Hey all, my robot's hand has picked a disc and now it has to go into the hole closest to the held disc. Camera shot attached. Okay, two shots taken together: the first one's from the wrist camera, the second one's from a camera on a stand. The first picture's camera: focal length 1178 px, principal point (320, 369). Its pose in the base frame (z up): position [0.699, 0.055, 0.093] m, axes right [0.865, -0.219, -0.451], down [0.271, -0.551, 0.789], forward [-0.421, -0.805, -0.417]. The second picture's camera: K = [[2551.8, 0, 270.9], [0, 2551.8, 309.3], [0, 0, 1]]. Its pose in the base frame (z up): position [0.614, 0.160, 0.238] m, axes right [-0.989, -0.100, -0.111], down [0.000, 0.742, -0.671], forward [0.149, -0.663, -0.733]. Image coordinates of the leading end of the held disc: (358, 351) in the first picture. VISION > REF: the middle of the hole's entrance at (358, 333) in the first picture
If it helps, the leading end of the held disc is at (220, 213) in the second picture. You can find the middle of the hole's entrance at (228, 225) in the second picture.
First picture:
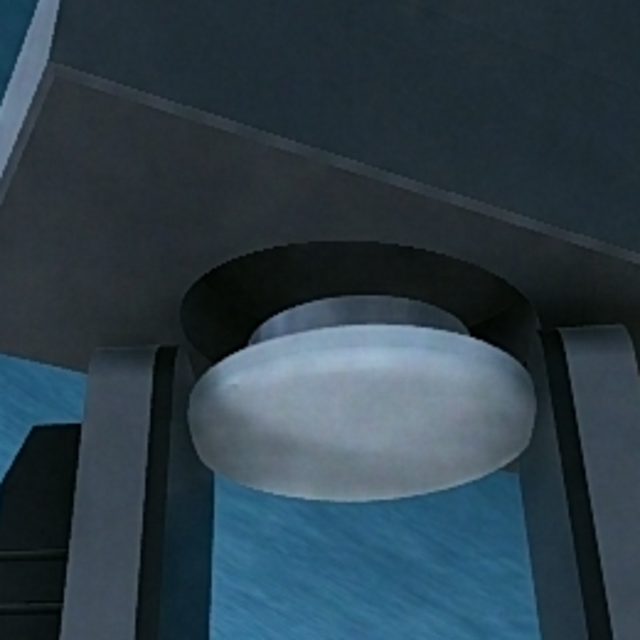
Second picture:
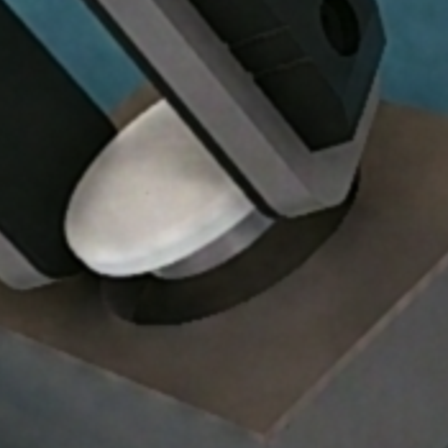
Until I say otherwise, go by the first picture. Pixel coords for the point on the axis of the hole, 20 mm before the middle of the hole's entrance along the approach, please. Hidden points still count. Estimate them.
(345, 559)
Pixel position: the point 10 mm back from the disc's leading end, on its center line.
(363, 459)
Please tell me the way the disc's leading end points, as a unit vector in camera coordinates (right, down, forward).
[-0.03, -0.90, 0.44]
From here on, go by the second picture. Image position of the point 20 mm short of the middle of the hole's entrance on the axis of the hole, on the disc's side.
(138, 79)
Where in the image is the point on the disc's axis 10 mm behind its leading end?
(168, 144)
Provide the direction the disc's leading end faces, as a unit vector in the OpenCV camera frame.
[0.53, 0.70, 0.48]
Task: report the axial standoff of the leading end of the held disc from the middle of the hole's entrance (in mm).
1.7 mm
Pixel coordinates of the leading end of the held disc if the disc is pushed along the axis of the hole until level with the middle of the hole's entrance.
(228, 225)
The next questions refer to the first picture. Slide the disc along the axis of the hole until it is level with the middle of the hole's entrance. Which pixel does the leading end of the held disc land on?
(359, 333)
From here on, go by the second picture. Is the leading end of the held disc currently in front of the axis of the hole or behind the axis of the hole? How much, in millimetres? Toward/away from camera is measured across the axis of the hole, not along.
Behind, 0.1 mm
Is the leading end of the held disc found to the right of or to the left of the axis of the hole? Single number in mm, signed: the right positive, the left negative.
0.0
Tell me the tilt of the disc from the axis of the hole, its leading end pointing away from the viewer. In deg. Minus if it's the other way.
-2.2
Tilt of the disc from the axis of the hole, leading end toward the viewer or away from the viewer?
Toward
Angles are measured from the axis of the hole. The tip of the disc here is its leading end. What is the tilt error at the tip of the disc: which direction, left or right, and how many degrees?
Right, 5.0°
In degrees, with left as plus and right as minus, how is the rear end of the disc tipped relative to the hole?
+5.0°
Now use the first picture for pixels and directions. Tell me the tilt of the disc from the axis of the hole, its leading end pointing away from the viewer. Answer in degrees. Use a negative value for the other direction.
1.7
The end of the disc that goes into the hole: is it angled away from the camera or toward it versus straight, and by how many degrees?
Away from the camera, 1.7°
